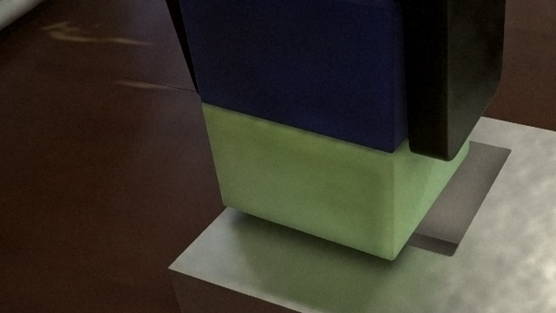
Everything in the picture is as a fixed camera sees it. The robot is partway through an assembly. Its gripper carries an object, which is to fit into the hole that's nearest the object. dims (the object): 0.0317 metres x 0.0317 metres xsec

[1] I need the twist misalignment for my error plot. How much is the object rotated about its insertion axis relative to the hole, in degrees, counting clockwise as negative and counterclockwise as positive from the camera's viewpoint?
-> -2°
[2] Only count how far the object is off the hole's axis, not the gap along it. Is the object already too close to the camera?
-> Yes
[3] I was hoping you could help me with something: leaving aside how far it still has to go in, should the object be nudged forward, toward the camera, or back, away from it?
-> back
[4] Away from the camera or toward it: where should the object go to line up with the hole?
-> Away from it
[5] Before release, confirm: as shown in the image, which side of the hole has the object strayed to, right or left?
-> Left
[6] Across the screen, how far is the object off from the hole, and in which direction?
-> 8.3 mm to the left
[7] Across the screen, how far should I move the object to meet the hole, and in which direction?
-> 8.3 mm to the right
